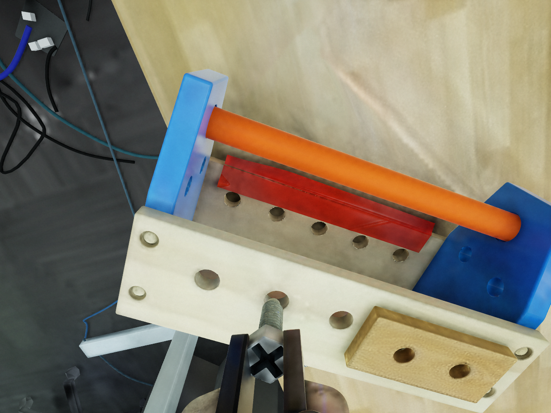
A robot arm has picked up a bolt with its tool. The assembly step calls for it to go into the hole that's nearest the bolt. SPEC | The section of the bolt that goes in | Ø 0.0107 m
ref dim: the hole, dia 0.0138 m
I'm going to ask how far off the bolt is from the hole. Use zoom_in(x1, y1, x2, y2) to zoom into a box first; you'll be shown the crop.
zoom_in(190, 220, 330, 360)
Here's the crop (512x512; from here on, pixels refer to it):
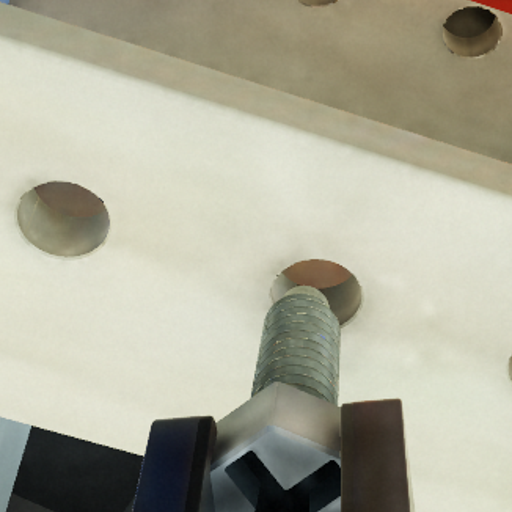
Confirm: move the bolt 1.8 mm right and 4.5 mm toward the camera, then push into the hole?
Not yet. That move goes the wrong way. Swing the bolt's tail end 17 degrees away from the camera, pivoting on its leading end. Shift the bolt 1.8 mm right and 4.5 mm away from the camera. Then slide it straight in.
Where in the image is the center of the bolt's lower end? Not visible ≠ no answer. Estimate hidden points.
(304,307)
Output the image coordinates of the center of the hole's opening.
(316,296)
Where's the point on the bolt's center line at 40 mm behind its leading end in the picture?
(288,456)
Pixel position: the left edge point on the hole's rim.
(271,295)
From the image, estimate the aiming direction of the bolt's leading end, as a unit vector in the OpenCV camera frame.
[0.04, -0.13, 0.99]
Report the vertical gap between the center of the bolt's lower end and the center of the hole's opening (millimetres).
7.6 mm
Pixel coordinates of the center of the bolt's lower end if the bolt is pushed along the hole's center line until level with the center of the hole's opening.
(305,273)
